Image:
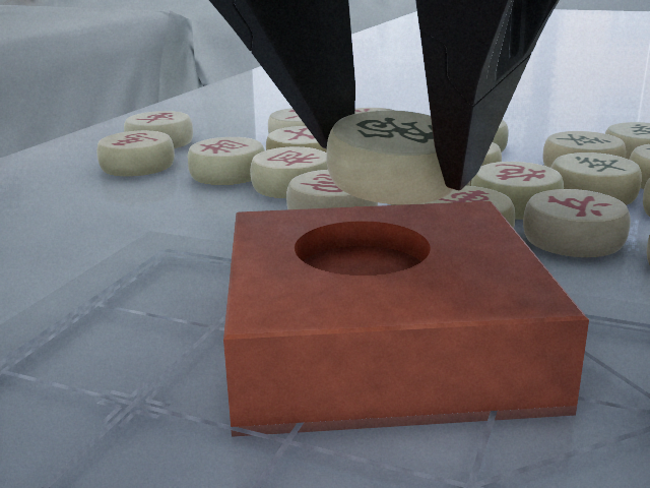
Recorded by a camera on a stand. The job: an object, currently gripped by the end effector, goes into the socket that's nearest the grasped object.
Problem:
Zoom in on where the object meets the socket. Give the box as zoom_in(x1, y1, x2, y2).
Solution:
zoom_in(260, 20, 600, 360)
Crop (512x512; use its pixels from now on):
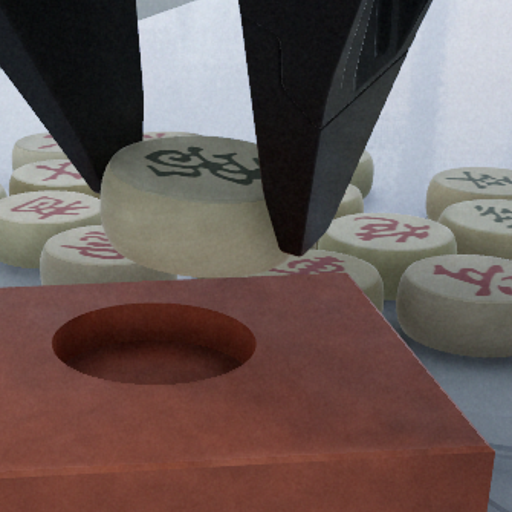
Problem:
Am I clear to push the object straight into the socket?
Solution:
Not yet. Tilt the object's tail end 3° to the left and 5° away from the viewer, pivoting on its leading end. Move the object 8.3 mm to the left and 4.6 mm toward the viewer. Then push it straight in.
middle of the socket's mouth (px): (153, 340)
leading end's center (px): (200, 236)
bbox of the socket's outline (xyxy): [52, 302, 256, 384]
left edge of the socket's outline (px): (52, 339)
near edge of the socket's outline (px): (151, 384)
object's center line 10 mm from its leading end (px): (205, 184)
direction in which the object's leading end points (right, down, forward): [-0.03, 0.88, 0.48]
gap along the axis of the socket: 18.3 mm
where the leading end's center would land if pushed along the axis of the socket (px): (199, 330)
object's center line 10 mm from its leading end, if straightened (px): (201, 182)
